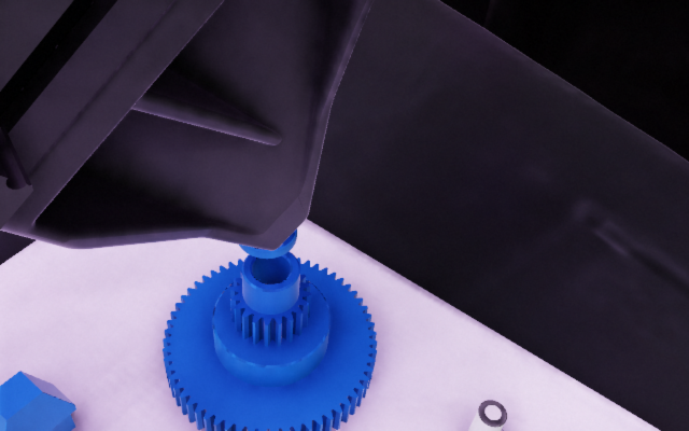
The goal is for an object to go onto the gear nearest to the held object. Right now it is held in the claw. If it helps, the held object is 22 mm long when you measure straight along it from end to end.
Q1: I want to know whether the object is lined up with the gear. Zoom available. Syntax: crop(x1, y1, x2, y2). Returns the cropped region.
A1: crop(190, 210, 340, 360)
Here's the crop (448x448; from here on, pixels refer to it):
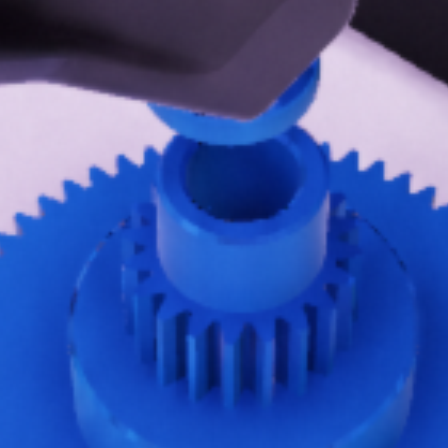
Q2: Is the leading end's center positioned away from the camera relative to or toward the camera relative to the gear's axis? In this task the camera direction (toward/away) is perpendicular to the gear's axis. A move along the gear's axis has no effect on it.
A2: toward
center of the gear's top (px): (243, 171)
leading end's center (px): (229, 78)
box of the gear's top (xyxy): [155, 105, 329, 242]
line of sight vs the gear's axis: 39°
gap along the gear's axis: 15.8 mm
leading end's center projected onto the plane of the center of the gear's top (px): (229, 200)
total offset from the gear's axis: 3.3 mm
